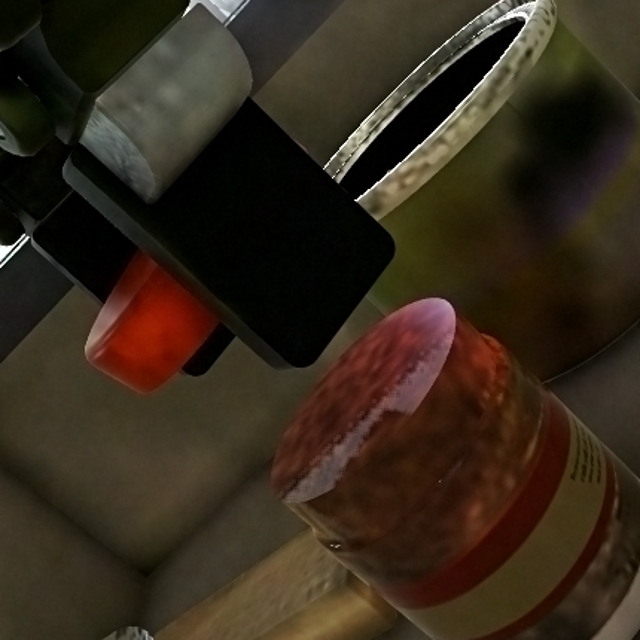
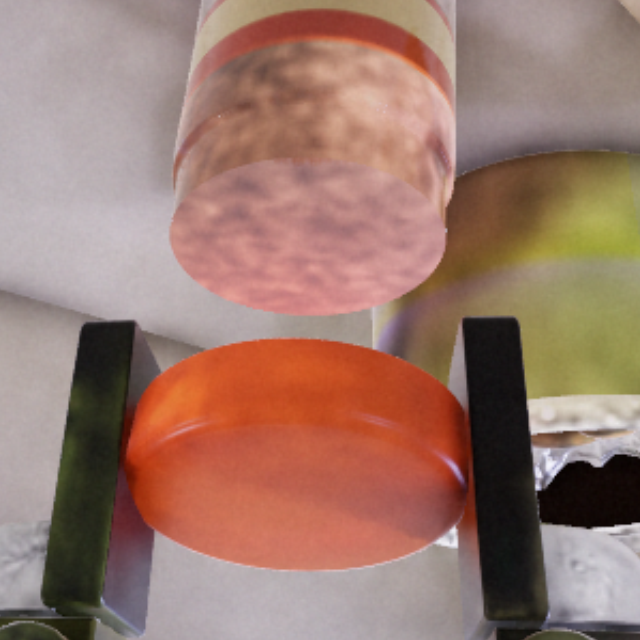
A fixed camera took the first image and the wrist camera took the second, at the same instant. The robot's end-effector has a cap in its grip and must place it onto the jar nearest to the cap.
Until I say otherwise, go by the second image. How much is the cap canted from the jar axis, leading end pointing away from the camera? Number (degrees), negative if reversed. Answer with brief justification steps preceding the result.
If it were straight, the cap would be seen about 68° from end-on
It's seen about 59° from end-on
Its tail end leans 68 - 59 = 9° towards the camera, so its leading end points away from the camera
Answer: 9
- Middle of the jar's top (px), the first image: x=358, y=394
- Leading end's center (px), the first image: x=222, y=267
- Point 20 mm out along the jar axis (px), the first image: x=266, y=310
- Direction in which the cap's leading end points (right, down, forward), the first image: [0.80, 0.55, 0.24]
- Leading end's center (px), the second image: x=299, y=436
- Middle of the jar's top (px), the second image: x=305, y=247
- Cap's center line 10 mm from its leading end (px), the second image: x=296, y=505
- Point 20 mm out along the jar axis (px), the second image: x=300, y=371
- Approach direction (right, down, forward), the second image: [0.05, -0.90, 0.44]
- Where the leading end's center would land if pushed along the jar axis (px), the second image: x=307, y=248
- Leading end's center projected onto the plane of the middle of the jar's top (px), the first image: x=359, y=392
